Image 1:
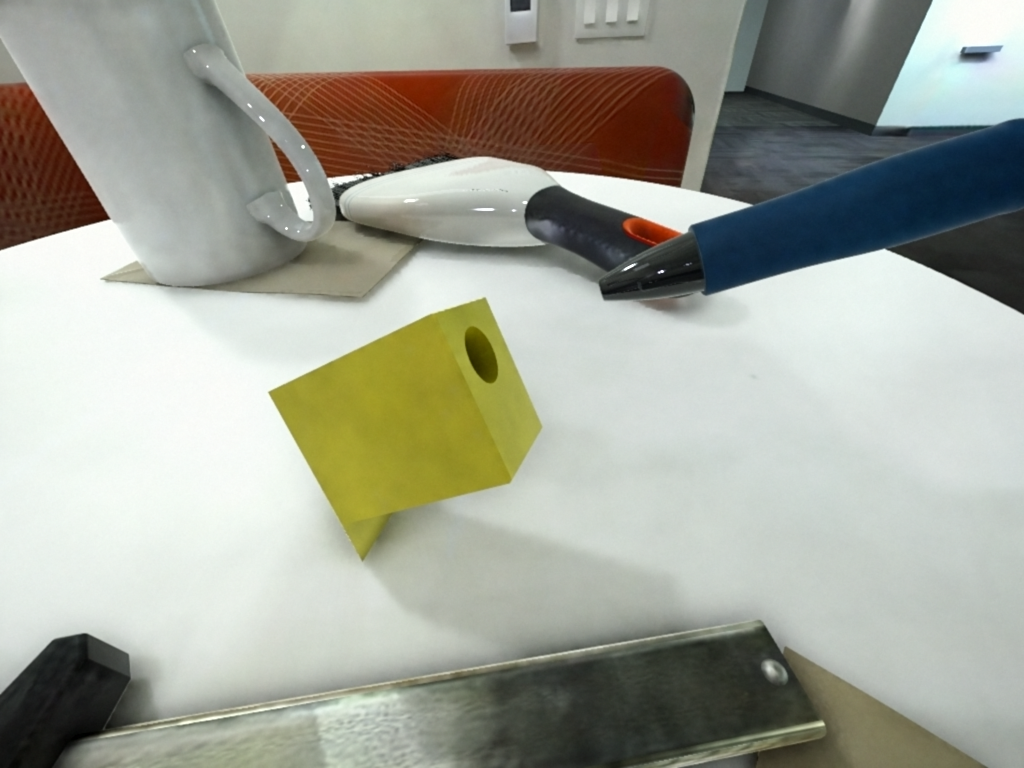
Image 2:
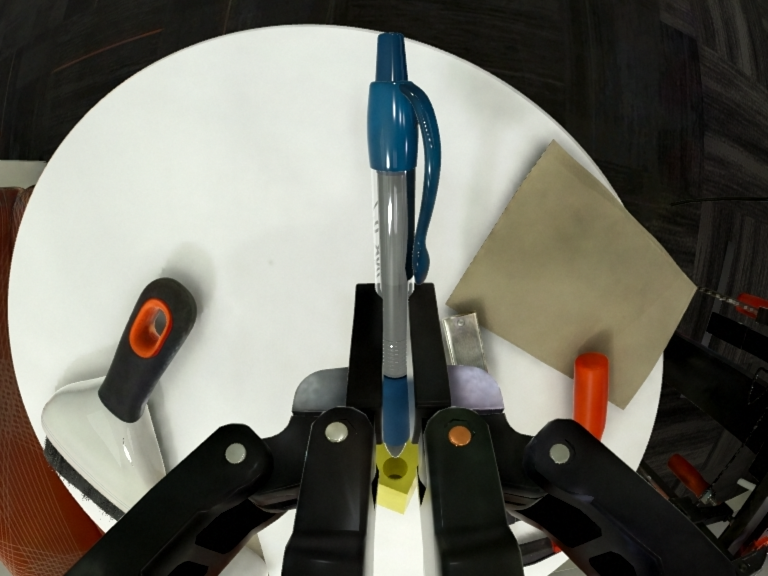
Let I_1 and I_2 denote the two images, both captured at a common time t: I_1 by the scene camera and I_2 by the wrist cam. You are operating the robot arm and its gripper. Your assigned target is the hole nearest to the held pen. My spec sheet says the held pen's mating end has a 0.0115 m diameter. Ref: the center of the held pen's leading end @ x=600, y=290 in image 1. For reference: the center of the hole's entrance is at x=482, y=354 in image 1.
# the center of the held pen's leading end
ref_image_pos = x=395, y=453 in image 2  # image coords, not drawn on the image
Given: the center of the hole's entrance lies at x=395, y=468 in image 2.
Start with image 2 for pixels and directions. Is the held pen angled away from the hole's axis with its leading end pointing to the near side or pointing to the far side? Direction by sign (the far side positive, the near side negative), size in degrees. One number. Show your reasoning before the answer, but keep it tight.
If it were straight, the held pen would be seen about 22° from end-on
It's seen about 29° from end-on
Its back end leans 29 - 22 = 7° to the far side, so its leading end points to the near side
=> -7
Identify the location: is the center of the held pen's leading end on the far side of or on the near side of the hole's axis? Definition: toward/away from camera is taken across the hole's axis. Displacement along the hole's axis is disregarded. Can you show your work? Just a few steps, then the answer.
Image 2: leading end at x=395, y=453, hole at x=395, y=468
Image 1: leading end at x=600, y=290, hole at x=482, y=354
Let g be the gap along the axis, d the offset away from image 2's camera, and s the offset to the right in image 2
s ≈ -0.2 mm
In image 2 it looks 6.2 mm out along the axis: 0.34 g + 0.94 d = 6.2
In image 1 it looks 23.1 mm out along the axis: 0.9 g + 0.19 d - 0.39 s = 23.1
Solving: g = 26.2 mm, d = -2.9 mm
=> Near side
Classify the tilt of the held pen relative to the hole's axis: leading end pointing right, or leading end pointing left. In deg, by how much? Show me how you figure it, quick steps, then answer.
Leading end at x=395, y=453
50 mm back along its center line: x=395, y=375
If it were straight, that would be at x=397, y=391
The difference has a component of 1.7 px left
At about 3.25 px/mm, that's 1.7 / 3.25 = 0.5 mm
Its back end leans asin(0.5 / 50) = 1° that way, so its leading end points right
=> 1 degree right
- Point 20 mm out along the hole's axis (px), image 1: x=574, y=317
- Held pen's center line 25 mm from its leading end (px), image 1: x=763, y=241
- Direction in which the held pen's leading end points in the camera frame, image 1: [-0.92, 0.22, 0.32]
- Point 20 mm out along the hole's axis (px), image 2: x=395, y=452
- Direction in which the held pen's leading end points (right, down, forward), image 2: [0.02, 0.83, 0.56]
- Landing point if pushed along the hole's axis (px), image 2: x=394, y=473
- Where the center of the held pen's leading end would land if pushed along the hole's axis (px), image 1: x=475, y=343
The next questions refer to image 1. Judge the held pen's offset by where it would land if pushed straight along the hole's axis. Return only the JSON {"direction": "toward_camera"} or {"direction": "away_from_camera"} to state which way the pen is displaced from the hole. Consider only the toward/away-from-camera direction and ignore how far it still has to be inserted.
{"direction": "toward_camera"}
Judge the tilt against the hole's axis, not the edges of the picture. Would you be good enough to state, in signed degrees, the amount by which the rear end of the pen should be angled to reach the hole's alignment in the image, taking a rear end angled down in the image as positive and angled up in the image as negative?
-6°
